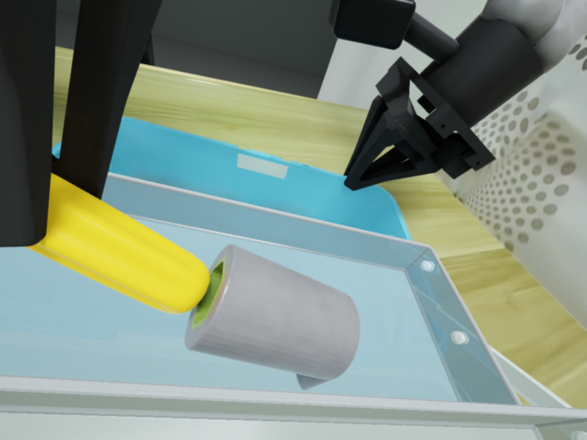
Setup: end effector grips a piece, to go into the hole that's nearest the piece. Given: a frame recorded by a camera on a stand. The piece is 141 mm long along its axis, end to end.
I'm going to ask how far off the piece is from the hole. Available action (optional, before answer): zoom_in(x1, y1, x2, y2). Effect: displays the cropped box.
zoom_in(0, 70, 340, 410)
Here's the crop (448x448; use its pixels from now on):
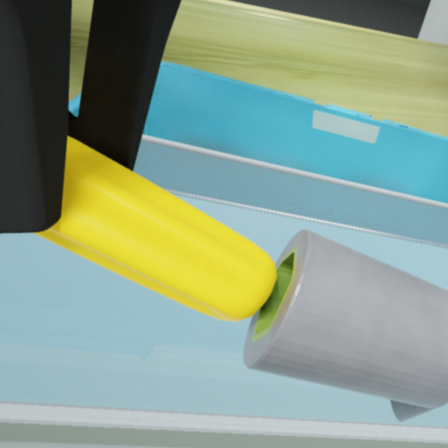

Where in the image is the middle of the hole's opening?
[275, 291]

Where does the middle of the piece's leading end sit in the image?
[265, 296]

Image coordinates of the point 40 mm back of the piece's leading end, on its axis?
[89, 202]

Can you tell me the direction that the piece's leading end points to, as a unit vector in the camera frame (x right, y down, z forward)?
[0.74, 0.58, 0.35]

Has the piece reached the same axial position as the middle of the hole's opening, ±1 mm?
yes

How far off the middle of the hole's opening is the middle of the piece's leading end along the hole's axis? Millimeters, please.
0.8 mm

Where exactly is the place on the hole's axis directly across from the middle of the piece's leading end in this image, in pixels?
[272, 290]

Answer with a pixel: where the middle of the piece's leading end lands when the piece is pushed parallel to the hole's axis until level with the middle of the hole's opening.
[268, 297]

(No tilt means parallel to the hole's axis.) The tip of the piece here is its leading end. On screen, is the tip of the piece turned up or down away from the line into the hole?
down

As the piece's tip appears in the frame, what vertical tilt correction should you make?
Tip tilted up

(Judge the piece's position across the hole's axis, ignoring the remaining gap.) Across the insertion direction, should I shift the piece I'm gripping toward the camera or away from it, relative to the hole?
I should shift it toward the camera.

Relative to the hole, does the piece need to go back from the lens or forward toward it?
Forward toward the lens, 4.3 mm.

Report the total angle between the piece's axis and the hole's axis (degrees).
9 deg
